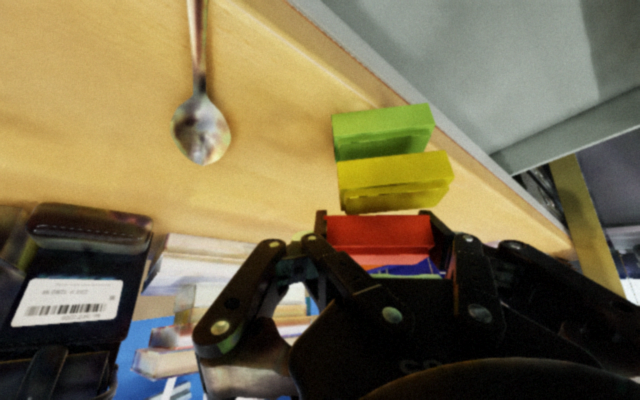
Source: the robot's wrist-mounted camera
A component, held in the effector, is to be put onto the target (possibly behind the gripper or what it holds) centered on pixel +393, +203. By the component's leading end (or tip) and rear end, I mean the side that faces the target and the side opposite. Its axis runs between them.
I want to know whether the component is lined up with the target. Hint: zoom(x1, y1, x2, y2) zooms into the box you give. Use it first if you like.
zoom(300, 100, 510, 310)
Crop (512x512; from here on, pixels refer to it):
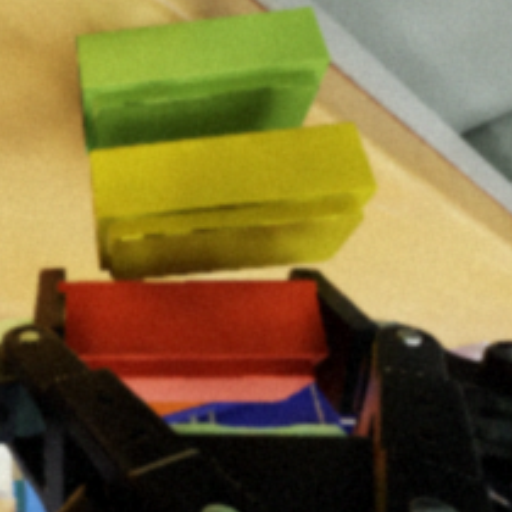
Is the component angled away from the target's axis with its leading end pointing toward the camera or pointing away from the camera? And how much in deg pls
away, 1.4 deg
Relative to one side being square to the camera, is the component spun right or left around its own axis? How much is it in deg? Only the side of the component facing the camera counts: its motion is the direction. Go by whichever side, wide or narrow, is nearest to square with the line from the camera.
right, 12.4 deg
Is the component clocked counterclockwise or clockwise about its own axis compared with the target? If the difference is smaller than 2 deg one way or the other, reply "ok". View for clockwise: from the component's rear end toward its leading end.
clockwise
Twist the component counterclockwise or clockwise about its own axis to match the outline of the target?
counterclockwise
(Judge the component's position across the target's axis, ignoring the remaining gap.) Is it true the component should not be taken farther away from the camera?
Yes
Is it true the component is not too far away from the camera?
No
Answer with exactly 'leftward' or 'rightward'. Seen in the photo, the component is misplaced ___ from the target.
leftward
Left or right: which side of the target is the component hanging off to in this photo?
left
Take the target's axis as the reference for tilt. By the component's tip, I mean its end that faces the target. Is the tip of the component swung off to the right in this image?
Yes.
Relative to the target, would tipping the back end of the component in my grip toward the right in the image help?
Yes
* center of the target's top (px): [228, 251]
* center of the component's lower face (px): [175, 303]
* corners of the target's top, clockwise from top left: [109, 239], [370, 213], [331, 262], [109, 283]
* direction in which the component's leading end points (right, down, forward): [0.00, -0.89, 0.45]
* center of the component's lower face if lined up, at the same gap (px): [232, 273]
